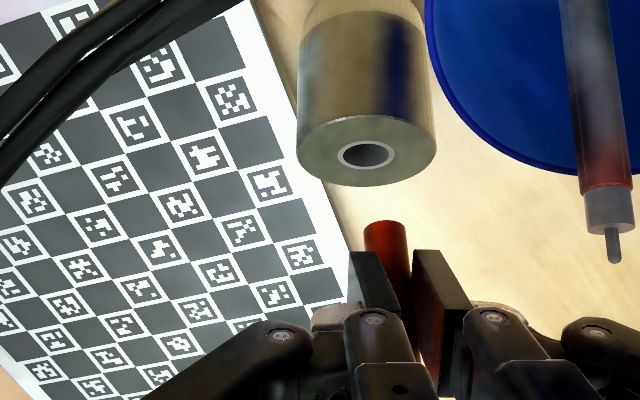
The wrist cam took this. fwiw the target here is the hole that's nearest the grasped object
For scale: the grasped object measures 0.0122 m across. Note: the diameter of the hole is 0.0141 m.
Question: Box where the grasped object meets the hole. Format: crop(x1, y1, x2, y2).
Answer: crop(260, 100, 460, 300)
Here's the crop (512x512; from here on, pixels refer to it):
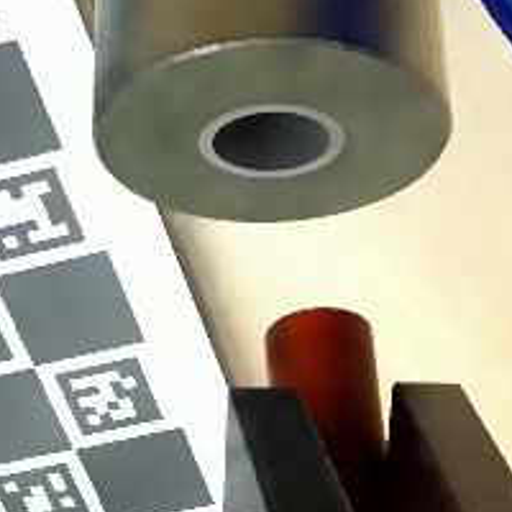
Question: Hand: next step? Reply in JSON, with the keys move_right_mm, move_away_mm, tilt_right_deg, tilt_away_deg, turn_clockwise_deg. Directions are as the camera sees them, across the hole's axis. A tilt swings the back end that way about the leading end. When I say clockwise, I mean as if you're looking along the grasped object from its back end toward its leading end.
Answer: {"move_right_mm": -4.5, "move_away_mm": 0.0, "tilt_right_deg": -2, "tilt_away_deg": 4, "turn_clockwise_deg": 0}
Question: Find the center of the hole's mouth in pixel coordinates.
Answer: (271, 142)
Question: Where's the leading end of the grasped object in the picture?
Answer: (317, 330)
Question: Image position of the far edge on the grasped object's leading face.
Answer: (318, 354)
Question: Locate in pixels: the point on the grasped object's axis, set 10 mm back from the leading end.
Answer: (325, 411)
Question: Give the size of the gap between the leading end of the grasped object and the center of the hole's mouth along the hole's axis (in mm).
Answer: 25
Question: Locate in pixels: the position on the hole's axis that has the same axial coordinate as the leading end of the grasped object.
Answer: (278, 331)
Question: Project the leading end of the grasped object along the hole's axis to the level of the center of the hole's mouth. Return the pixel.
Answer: (308, 140)
